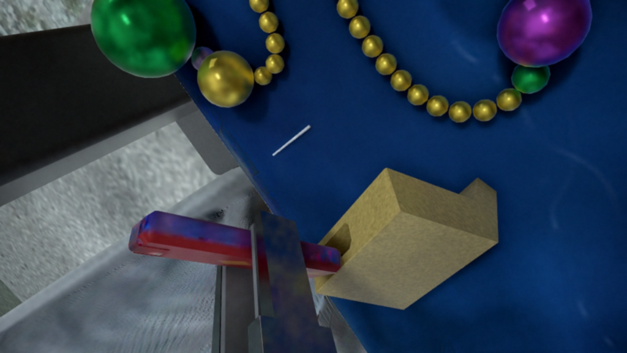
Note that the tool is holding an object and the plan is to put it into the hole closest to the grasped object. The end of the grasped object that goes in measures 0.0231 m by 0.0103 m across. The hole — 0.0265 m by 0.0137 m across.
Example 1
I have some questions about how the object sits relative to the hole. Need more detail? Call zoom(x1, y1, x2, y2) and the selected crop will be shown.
zoom(90, 63, 380, 353)
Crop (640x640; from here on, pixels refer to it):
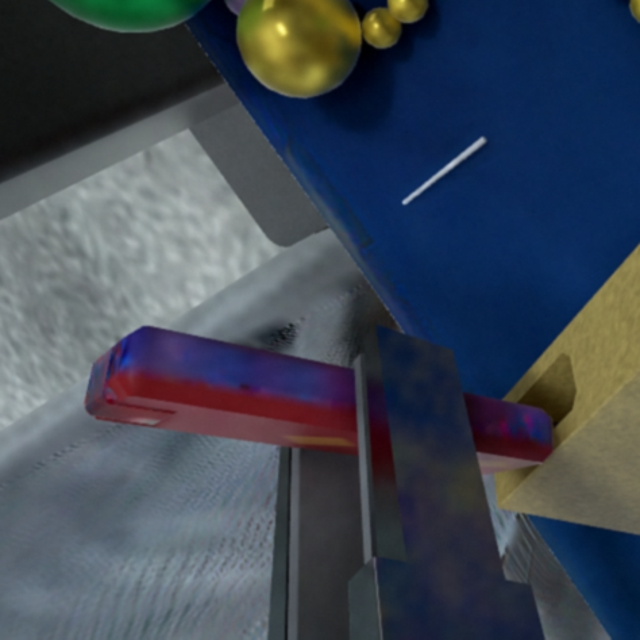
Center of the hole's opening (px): [538, 410]
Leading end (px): [521, 444]
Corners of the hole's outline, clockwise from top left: [568, 346], [578, 403], [510, 472], [504, 416]
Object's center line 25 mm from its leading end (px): [417, 426]
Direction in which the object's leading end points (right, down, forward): [0.79, 0.27, 0.55]
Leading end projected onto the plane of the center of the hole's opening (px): [530, 446]
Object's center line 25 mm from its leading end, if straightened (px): [407, 418]
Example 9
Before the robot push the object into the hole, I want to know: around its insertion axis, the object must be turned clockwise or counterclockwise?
Counterclockwise
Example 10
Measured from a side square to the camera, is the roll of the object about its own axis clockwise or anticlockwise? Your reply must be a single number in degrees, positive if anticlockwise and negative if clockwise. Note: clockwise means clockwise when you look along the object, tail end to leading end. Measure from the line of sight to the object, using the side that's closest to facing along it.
+14
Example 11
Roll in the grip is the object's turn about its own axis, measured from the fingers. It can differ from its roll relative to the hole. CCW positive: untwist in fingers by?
+25°
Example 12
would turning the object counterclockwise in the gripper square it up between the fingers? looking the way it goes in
yes
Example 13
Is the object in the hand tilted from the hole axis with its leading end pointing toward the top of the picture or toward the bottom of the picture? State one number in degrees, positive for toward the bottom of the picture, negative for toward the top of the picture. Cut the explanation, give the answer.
-2
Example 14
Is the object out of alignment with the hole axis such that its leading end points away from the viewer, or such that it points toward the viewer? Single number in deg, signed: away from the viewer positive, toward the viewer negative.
+11
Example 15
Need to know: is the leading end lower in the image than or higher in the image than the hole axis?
Lower
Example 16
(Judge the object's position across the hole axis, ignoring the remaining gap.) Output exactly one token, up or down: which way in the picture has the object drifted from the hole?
down
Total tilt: 11°
